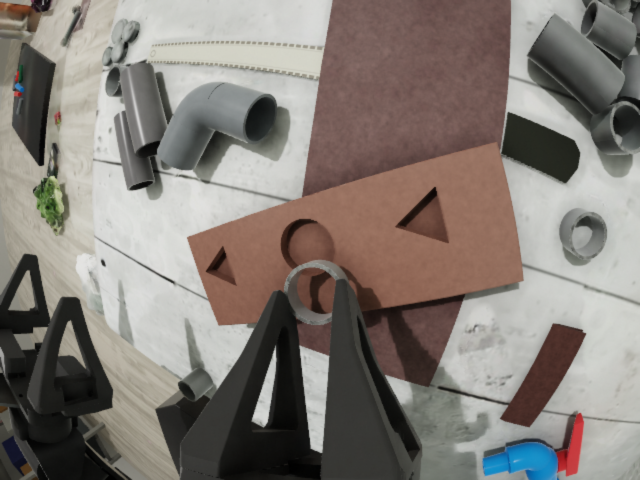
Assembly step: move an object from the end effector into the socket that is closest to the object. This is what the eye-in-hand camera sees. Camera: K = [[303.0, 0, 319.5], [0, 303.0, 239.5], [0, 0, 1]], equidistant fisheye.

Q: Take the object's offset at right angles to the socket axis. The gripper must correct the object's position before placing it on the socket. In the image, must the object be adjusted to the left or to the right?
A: To the left

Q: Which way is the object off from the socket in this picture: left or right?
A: right

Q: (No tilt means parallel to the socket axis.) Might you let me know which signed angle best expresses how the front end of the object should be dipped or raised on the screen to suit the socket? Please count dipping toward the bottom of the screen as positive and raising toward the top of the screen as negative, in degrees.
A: -10°

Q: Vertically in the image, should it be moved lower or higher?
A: Higher

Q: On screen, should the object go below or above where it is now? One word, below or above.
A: above

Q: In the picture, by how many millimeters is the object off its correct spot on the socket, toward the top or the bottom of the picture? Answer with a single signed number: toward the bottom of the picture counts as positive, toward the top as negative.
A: +15.5 mm

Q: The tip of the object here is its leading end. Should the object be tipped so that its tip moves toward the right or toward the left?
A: Its tip should move toward the right.

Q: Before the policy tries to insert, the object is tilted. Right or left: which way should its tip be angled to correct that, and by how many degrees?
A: Right, 3 degrees
